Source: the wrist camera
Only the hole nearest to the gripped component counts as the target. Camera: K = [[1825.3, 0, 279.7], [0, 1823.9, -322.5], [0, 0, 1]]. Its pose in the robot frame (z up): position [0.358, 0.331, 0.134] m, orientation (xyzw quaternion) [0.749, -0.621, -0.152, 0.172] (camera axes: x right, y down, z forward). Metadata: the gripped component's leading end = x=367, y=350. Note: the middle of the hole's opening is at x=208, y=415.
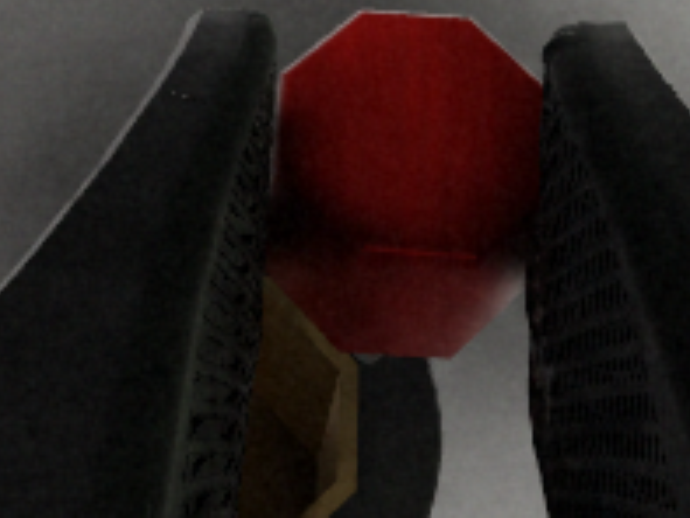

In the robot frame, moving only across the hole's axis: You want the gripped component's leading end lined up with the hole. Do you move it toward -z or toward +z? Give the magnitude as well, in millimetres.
0 mm
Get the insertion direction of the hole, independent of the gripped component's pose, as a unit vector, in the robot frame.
[-0.93, -0.09, -0.36]
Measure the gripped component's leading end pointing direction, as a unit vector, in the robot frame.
[-0.92, -0.11, -0.37]
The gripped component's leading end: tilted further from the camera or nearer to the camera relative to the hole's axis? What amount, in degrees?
1° further
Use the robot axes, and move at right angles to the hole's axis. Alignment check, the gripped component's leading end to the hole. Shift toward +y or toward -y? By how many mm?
11 mm +y
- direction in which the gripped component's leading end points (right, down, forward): [-0.05, 0.67, 0.74]
